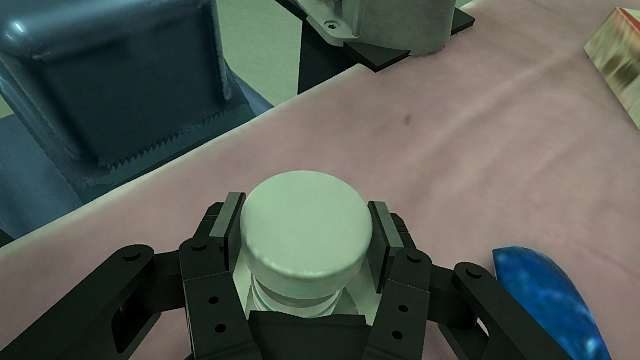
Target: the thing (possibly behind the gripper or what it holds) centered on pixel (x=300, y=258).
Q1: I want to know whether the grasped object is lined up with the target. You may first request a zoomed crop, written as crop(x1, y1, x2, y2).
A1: crop(180, 140, 400, 360)
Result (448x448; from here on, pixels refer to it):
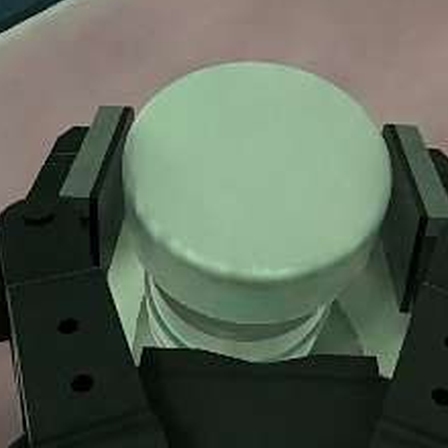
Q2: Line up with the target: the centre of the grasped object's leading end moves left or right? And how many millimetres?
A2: left, 0.4 mm
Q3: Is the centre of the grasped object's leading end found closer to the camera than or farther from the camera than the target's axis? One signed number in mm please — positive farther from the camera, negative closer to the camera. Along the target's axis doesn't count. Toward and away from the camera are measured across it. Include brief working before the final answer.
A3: Leading end at [253, 206], target at [246, 240]
Gap along the axis ≈ 9.6 mm
Pushed straight on, it lands at [250, 224]
Its miss has a component of 17.2 px farther from the camera
Scale that way ≈ 4.0 px/mm
Offset = 17.2 / 4.0 = 4.3 mm
Answer: 4.3
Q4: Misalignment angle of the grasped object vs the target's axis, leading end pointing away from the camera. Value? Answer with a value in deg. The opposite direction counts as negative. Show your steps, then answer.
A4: If it were straight, the grasped object would be seen about 26° from end-on
It's seen about 34° from end-on
Its top leans 34 - 26 = 8° farther from the camera, so its leading end points closer to the camera
Answer: -8
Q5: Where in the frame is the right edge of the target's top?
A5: [343, 256]
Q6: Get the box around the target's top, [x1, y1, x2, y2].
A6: [146, 155, 341, 341]
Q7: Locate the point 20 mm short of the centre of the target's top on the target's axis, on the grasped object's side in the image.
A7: [252, 202]
